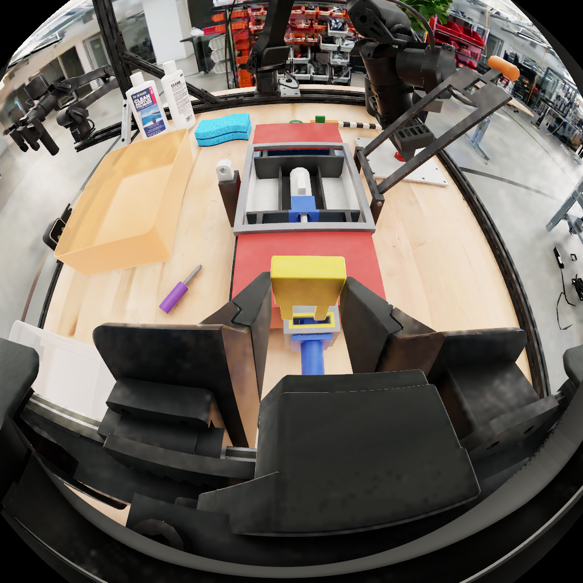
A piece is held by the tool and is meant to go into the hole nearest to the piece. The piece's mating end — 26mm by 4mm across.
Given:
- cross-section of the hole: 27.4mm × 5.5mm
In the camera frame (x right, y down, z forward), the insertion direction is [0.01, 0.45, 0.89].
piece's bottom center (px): (303, 319)
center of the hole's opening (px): (311, 320)
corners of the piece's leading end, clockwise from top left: (283, 316), (323, 317), (323, 321), (283, 320)
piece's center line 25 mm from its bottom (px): (304, 302)
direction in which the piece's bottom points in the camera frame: [0.01, 0.44, 0.90]
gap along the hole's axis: 30.1 mm
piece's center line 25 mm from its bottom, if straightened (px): (304, 302)
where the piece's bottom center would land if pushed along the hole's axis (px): (302, 333)
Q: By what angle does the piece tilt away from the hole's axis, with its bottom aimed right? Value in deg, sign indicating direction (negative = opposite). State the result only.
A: 0
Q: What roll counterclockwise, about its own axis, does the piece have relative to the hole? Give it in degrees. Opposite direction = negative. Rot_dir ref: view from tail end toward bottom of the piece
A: -2
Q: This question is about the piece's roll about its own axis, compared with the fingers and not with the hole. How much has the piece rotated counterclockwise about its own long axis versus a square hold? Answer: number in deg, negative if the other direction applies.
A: 0
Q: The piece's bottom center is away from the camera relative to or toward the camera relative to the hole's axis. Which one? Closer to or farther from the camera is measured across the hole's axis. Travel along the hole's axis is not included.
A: toward
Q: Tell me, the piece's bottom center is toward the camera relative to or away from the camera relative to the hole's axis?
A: toward
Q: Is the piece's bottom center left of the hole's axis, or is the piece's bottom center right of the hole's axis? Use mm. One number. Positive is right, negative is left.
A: -5.7
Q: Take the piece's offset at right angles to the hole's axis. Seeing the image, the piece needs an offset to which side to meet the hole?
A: The right
